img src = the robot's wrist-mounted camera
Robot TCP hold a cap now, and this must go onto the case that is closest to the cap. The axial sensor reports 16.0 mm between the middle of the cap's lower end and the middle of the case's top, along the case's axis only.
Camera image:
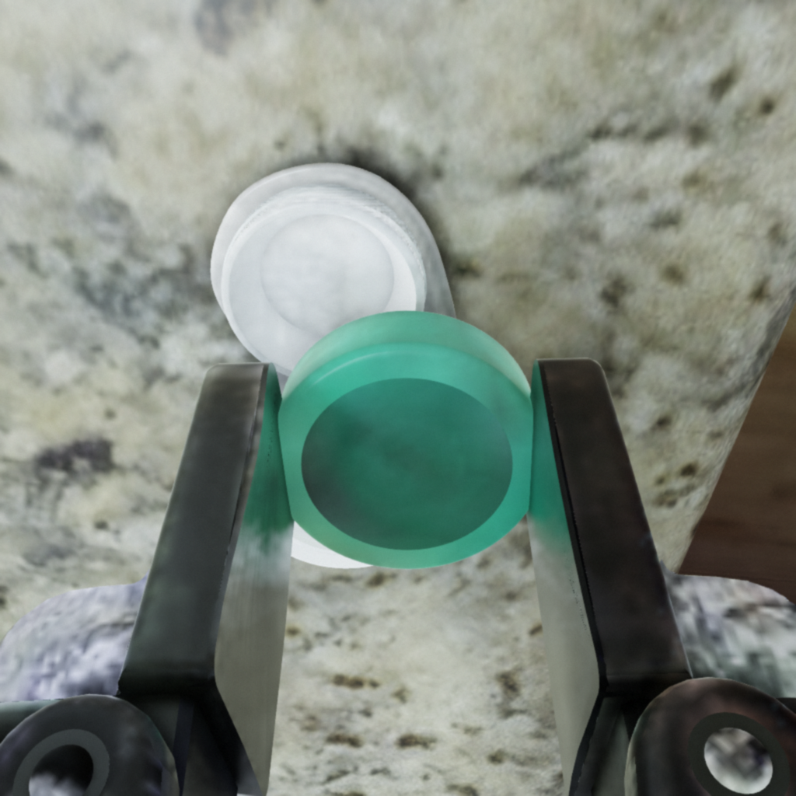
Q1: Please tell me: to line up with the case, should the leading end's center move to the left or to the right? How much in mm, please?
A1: left, 12.0 mm
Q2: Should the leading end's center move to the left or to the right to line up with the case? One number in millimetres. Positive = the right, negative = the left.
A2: -12.0
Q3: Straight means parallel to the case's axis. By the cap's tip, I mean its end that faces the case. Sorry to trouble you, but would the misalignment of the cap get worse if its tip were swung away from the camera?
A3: Yes
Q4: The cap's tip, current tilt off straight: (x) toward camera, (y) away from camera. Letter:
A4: y
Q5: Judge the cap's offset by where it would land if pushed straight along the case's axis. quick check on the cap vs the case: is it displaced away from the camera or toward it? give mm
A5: away from the camera, 7.1 mm
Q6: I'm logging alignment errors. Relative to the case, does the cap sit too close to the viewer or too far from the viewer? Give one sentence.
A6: It sits too far from the viewer.
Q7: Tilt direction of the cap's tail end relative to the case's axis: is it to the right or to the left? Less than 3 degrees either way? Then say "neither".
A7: neither
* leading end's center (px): [407, 425]
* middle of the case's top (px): [323, 300]
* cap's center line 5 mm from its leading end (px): [406, 448]
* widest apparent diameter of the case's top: 206 px
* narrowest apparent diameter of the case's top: 180 px
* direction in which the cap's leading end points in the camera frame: [0.01, -0.51, 0.86]
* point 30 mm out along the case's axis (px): [295, 441]
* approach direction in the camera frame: [0.02, -0.57, 0.82]
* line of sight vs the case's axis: 29 degrees
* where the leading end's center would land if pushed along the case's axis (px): [407, 355]
